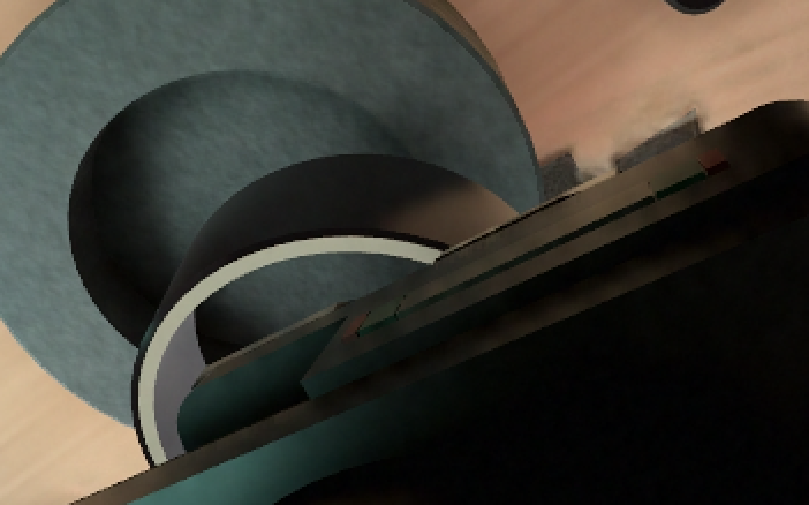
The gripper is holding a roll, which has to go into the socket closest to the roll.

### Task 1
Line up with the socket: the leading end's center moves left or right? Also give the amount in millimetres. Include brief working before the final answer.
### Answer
Leading end at [367, 333], socket at [254, 247]
Gap along the axis ≈ 18.8 mm
Pushed straight in, it lands at [367, 285]
Its miss has a component of 116.4 px right
Scale that way ≈ 4.26 px/mm
Offset = 116.4 / 4.26 = 27.3 mm
So: left, 27.3 mm
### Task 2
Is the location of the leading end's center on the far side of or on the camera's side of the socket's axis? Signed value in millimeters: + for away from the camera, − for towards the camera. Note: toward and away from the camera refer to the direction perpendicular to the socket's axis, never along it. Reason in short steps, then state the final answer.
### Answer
Leading end at [367, 333], socket at [254, 247]
Gap along the axis ≈ 18.8 mm
Pushed straight in, it lands at [367, 285]
Its miss has a component of 25.6 px away from the camera
Scale that way ≈ 3.6 px/mm
Offset = 25.6 / 3.6 = 7.1 mm
So: 7.1
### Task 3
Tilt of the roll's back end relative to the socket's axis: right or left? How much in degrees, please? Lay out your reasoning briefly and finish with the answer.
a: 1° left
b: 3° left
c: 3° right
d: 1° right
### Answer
Leading end at [367, 333]
10 mm back along its center line: [365, 362]
If it were straight, that would be at [368, 362]
The difference has a component of 3.1 px left
At about 4.84 px/mm, that's 3.1 / 4.84 = 0.6 mm
Its back end leans asin(0.6 / 10) = 3° that way, so its leading end points right
So: b
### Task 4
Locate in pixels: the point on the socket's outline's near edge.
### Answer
[266, 71]
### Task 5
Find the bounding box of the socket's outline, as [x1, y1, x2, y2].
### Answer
[68, 70, 437, 390]
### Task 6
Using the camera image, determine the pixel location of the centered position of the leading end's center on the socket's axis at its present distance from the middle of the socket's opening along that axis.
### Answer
[243, 293]
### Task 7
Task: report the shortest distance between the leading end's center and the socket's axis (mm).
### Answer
28.3 mm
